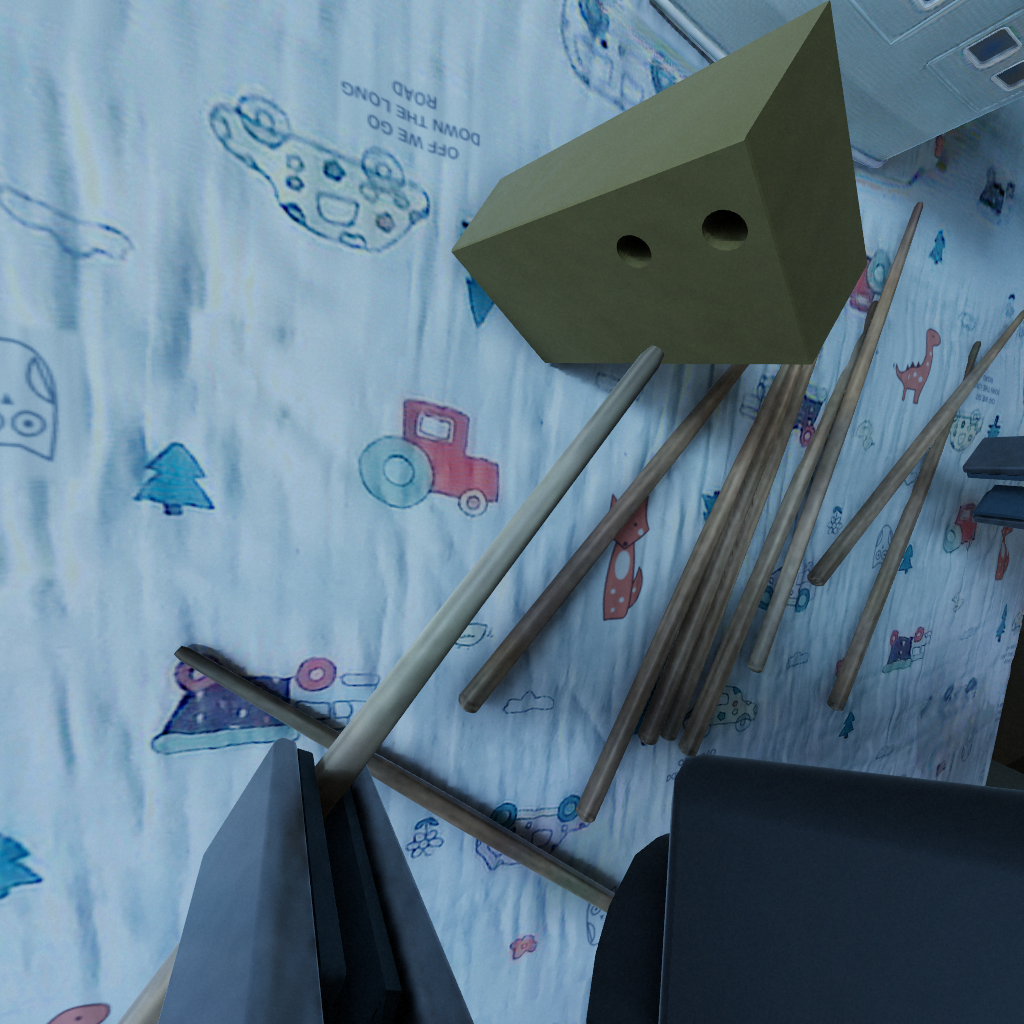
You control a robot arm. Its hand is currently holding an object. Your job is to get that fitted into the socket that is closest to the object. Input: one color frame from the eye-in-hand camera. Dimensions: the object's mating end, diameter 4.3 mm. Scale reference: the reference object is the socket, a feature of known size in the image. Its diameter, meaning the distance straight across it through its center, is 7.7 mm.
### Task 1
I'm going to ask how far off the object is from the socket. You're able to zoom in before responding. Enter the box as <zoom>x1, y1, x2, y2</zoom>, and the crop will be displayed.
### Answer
<zoom>450, 90, 880, 520</zoom>
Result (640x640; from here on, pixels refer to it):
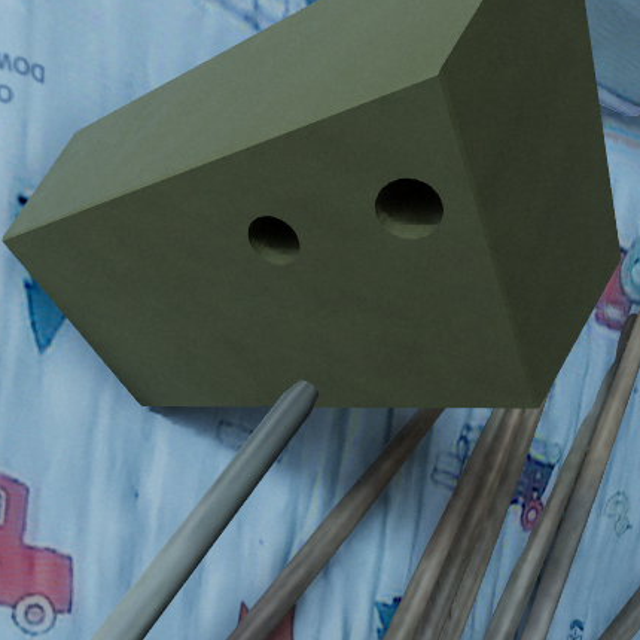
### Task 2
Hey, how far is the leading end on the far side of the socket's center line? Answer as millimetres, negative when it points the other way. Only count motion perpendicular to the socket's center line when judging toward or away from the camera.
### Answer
-0.6
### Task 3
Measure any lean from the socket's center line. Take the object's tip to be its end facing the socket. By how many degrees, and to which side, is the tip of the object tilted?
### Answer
6° to the right
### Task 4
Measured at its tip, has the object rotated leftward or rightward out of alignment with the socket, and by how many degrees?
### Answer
Rightward, 6°
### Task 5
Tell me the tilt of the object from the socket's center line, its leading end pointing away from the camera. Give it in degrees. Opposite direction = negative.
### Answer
-10
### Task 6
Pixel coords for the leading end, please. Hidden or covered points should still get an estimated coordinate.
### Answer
(308, 388)
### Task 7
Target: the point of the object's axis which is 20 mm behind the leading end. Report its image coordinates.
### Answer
(194, 538)
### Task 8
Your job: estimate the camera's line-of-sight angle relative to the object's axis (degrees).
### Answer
68
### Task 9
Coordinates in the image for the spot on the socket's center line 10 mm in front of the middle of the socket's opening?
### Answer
(366, 279)
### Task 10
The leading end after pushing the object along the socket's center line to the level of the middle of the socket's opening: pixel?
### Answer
(416, 208)
